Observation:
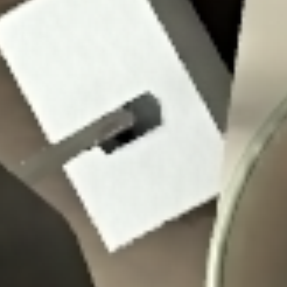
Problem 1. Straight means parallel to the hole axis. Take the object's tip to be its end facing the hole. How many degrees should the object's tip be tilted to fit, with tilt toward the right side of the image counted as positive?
2°

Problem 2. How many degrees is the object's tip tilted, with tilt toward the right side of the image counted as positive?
-2°

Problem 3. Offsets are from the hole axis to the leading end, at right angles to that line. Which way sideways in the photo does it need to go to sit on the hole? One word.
left

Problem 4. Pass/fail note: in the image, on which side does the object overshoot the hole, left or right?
Right

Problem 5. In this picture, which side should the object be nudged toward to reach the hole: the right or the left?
It should be nudged toward the left.

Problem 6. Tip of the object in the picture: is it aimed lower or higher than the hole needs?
higher

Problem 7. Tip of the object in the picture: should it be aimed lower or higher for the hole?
lower

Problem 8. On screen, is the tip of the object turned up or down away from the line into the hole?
up
